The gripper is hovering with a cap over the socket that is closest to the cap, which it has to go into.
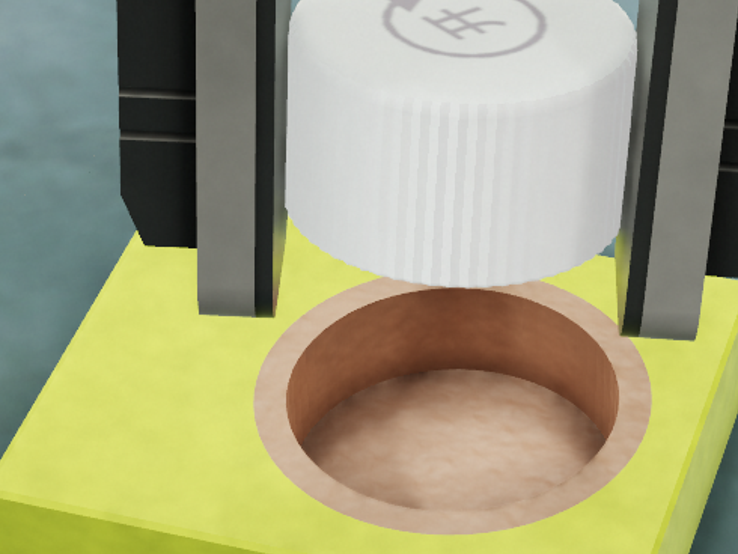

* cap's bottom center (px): (454, 202)
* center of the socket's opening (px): (452, 395)
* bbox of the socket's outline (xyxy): [286, 288, 618, 511]
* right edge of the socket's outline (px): (619, 392)
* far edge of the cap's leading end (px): (451, 122)
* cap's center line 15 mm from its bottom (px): (462, 56)
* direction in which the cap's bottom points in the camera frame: [-0.05, 0.82, 0.57]
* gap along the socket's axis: 24.1 mm
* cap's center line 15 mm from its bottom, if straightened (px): (452, 70)
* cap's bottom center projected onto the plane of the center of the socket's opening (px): (457, 395)
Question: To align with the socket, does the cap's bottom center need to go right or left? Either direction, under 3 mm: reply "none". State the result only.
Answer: none
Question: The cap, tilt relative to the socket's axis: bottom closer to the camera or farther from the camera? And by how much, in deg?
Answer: closer, 9°
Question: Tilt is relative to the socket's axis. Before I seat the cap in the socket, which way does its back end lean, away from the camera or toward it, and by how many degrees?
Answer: Away from the camera, by 9 degrees.
